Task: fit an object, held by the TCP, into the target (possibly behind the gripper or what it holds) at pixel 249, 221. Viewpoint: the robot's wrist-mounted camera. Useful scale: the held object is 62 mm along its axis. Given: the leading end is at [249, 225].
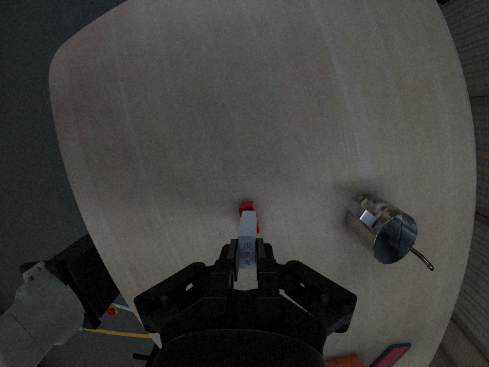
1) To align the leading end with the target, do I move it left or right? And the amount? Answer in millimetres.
Left, 0.5 mm
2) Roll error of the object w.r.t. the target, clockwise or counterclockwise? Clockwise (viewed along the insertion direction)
Clockwise
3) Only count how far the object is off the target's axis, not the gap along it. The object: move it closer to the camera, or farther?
Farther
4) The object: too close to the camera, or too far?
Too close
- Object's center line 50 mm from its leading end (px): [247, 246]
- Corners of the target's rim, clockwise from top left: [239, 209], [252, 206], [258, 232], [246, 235]
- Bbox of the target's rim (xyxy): [239, 206, 258, 235]
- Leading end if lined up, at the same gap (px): [248, 227]
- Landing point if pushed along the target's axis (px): [249, 218]
